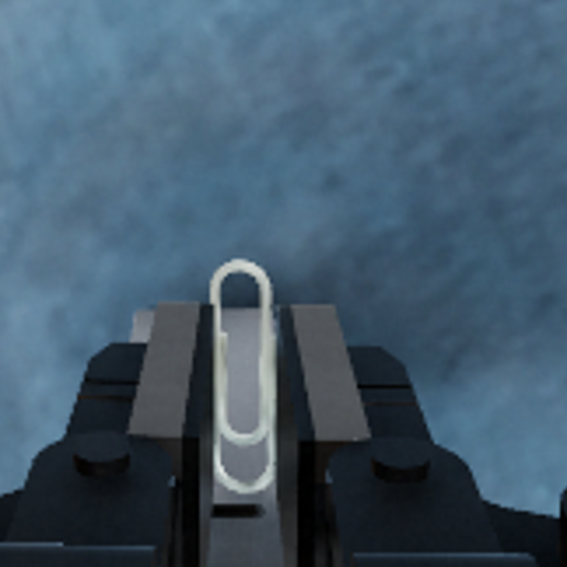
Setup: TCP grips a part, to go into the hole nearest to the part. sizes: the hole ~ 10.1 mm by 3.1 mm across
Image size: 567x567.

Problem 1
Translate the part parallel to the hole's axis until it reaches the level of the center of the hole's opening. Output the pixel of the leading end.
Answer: (243, 510)
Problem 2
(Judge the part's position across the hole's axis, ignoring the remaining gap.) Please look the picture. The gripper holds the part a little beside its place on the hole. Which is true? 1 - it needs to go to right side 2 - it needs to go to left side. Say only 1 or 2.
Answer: 2
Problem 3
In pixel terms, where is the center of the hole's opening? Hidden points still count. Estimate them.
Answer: (216, 511)
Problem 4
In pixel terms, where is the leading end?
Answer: (243, 491)
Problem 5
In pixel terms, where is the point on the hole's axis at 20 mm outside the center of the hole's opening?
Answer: (214, 350)
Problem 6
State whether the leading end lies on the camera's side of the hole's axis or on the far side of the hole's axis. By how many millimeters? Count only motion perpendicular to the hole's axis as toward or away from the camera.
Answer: Far side, 0.1 mm
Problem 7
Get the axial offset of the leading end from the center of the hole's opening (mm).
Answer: 2.4 mm
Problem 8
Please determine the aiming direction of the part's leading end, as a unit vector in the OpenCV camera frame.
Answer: [0.00, 0.99, 0.11]
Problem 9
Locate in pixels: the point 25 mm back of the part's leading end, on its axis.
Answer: (244, 290)
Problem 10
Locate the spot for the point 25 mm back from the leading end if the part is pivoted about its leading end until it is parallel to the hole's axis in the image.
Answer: (242, 289)
